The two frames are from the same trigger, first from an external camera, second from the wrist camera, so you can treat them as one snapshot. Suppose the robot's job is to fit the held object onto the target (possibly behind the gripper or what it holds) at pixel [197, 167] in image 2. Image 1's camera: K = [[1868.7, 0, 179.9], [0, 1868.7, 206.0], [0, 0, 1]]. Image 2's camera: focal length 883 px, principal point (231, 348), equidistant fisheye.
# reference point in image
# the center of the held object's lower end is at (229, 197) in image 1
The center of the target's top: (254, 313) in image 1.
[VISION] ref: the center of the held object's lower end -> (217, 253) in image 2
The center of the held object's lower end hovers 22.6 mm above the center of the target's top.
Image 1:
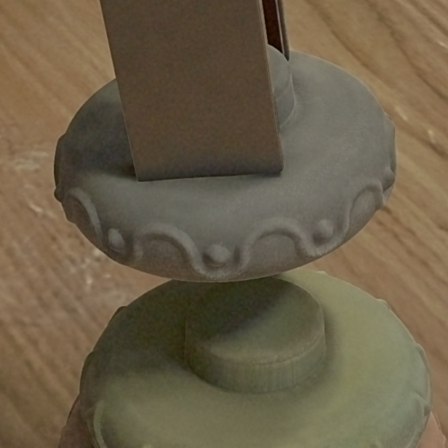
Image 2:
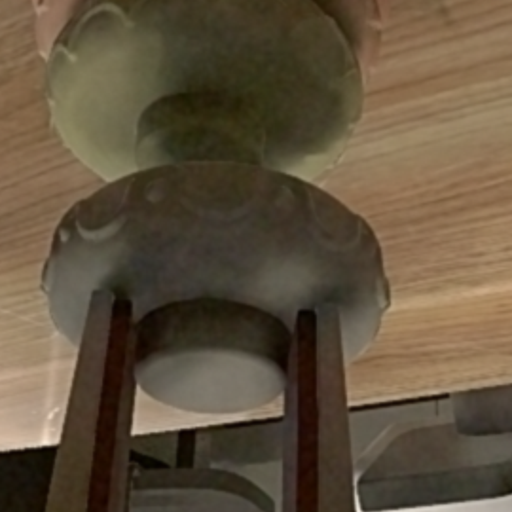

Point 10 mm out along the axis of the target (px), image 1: (254, 270)
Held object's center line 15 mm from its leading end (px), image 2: (213, 324)
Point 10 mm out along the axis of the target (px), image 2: (193, 208)
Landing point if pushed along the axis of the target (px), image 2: (223, 154)
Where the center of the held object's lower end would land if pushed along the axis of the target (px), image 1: (231, 295)
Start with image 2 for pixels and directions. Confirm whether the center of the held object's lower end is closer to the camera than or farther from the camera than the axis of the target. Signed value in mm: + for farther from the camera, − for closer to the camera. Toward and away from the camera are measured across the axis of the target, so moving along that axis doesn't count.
-4.8
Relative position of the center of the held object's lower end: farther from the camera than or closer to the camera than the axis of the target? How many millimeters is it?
4.8 mm closer
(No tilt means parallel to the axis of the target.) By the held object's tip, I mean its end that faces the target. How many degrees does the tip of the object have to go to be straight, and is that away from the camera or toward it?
4°, toward the camera
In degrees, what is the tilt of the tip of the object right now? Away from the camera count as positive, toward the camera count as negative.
+4°
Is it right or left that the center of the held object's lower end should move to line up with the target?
Left
